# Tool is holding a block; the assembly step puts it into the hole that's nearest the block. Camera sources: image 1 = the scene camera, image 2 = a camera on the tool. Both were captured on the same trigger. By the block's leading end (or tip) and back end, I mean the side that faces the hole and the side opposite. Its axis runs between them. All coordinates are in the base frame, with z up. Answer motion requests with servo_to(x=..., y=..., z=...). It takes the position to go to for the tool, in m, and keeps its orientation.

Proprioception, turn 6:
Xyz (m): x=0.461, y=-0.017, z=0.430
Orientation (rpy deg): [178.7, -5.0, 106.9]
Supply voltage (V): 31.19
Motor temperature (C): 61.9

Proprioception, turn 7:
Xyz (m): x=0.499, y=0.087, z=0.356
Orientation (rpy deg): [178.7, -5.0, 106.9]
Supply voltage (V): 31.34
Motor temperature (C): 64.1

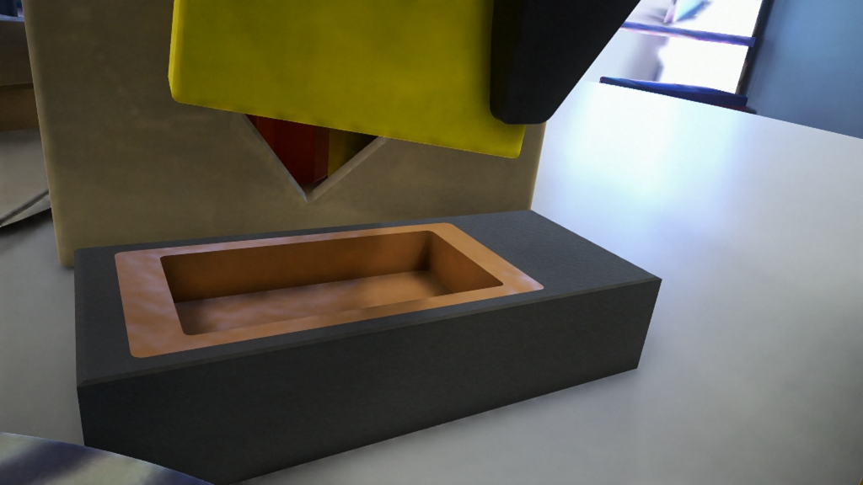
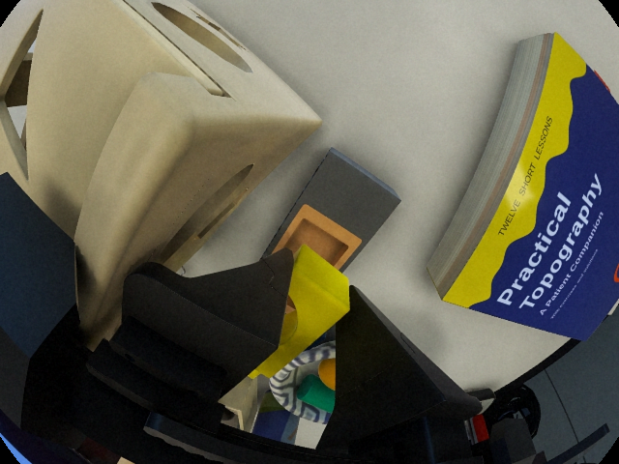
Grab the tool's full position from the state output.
x=0.499, y=0.087, z=0.356

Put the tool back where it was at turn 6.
servo_to(x=0.461, y=-0.017, z=0.430)

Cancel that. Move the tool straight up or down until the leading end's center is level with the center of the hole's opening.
servo_to(x=0.499, y=0.087, z=0.325)
